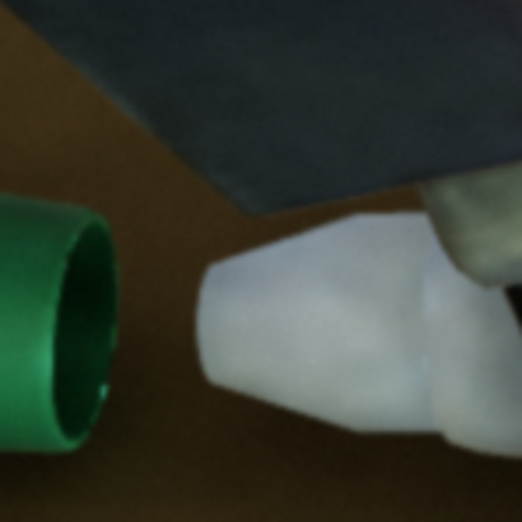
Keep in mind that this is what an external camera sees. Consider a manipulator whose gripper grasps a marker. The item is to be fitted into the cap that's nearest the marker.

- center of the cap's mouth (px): (84, 331)
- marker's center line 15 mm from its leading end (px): (433, 322)
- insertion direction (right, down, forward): [-0.98, -0.09, 0.15]
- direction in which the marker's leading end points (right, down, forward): [-0.98, 0.03, 0.20]
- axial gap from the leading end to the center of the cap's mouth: 8.2 mm
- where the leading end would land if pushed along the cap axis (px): (96, 311)

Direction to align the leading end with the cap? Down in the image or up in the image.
down

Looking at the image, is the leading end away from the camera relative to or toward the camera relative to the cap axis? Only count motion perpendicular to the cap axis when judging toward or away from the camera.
away

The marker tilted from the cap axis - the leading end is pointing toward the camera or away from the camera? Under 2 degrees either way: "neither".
away
